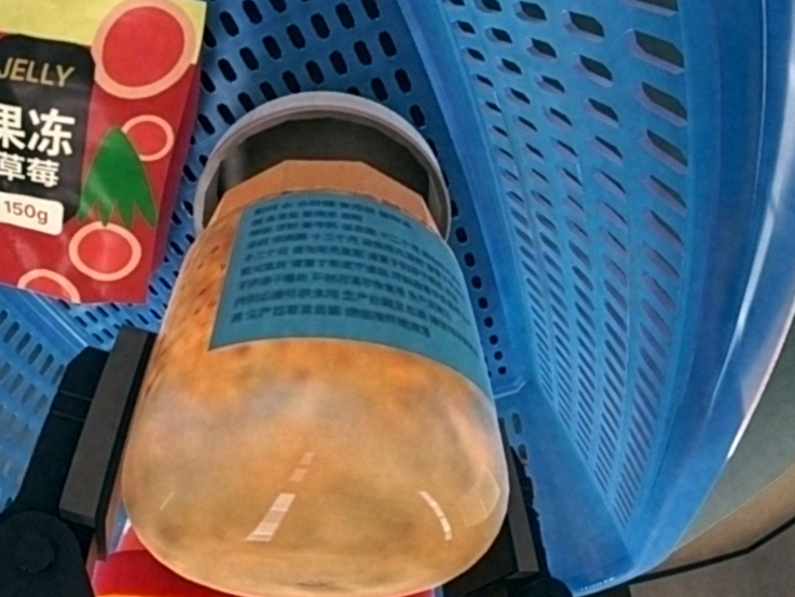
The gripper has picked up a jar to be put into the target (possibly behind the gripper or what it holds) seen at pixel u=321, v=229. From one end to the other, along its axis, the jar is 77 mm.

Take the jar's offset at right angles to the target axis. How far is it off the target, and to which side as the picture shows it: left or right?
0.7 mm to the right
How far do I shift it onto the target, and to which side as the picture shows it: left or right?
0.7 mm to the left
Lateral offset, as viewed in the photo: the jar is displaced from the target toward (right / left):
Right
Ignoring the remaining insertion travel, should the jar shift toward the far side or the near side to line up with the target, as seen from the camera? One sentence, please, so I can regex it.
It should shift toward the near side.
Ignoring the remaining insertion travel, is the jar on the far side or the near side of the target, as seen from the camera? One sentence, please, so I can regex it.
It is on the far side.
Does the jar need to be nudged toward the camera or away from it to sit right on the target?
Toward it
